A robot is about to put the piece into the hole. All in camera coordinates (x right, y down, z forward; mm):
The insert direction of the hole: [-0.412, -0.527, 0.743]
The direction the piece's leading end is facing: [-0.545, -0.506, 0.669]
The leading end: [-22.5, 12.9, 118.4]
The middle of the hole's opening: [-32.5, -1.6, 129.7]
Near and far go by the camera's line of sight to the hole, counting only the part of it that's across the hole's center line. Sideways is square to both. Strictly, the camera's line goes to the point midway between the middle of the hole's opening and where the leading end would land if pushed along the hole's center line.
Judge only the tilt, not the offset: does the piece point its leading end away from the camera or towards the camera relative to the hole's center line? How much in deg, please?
Towards, 3 deg
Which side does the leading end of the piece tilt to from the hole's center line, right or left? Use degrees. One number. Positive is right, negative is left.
-8
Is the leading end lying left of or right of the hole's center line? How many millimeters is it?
Right, 0.9 mm
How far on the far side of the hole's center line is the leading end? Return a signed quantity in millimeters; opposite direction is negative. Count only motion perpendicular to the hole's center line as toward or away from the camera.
+5.5
